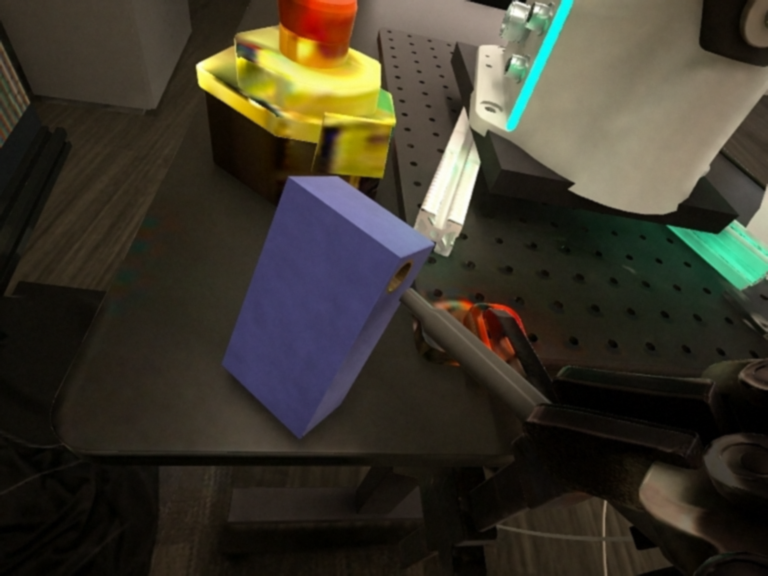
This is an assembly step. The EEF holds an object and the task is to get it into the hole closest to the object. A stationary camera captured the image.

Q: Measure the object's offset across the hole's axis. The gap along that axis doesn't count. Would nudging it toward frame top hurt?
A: No

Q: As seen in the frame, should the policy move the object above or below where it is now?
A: Above

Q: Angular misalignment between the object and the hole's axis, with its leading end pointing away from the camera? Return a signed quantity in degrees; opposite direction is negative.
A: +5

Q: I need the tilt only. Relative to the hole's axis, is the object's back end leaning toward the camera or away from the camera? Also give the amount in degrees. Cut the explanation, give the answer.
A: 5° toward

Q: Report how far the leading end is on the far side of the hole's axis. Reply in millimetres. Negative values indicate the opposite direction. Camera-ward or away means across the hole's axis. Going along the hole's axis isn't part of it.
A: +2

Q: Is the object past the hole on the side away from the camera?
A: Yes

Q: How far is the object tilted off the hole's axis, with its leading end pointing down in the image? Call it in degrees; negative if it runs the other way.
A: -5

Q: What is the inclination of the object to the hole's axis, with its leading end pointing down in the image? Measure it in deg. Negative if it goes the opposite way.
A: -5
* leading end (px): (405, 294)
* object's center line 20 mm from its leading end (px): (450, 335)
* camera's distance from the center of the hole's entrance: 13.2 cm
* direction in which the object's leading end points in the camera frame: [-0.69, -0.63, 0.35]
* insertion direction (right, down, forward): [-0.77, -0.58, 0.27]
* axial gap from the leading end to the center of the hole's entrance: 5 mm
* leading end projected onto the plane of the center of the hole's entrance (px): (394, 286)
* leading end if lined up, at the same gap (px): (410, 284)
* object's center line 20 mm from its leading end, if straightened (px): (454, 331)
